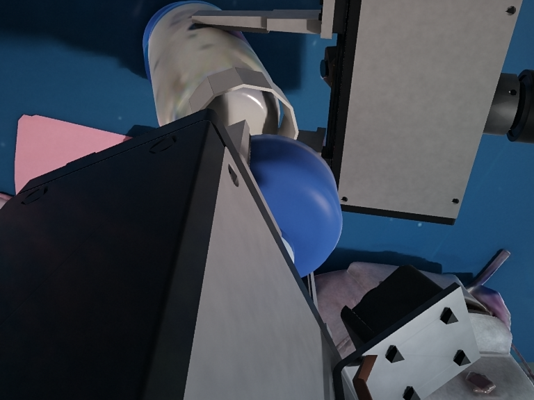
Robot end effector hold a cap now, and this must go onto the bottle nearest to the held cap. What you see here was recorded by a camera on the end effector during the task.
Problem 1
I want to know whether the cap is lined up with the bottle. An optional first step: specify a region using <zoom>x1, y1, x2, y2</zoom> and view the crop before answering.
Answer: <zoom>110, 20, 400, 310</zoom>
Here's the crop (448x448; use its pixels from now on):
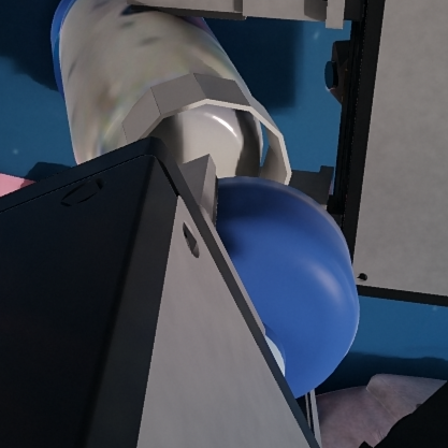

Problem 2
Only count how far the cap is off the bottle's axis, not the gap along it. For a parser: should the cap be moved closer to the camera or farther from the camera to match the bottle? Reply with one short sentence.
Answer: It should be moved closer to the camera.

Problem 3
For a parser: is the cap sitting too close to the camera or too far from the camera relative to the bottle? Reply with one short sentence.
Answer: It is too far from the camera.
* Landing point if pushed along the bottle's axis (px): [214, 204]
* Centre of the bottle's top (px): [207, 182]

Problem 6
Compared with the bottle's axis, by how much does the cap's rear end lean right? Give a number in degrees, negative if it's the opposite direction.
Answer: -14
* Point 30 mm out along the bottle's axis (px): [228, 232]
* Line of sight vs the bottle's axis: 30°

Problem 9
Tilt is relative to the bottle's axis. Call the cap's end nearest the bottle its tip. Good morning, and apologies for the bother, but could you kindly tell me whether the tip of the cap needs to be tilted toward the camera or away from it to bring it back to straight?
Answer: Toward

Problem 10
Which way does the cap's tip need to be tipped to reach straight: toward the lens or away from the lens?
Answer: Toward the lens, by 6°.
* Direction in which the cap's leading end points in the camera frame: [0.03, -0.57, 0.82]
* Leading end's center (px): [242, 272]
